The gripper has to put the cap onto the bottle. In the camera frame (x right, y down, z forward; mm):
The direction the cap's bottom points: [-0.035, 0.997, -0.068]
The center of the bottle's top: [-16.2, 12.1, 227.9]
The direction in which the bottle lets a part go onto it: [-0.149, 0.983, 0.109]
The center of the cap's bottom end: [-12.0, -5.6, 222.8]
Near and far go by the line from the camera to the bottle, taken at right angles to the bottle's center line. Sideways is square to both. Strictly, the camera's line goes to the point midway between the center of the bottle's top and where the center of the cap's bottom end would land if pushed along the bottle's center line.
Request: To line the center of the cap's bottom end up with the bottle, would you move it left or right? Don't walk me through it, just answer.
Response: left
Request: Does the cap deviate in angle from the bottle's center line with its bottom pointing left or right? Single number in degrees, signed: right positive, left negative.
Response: +6.0
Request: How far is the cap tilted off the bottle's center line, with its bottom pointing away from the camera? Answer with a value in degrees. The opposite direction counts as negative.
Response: -10.6
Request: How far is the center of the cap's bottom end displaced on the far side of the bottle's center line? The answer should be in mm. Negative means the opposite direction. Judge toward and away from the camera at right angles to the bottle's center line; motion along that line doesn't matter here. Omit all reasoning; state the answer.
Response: -3.2
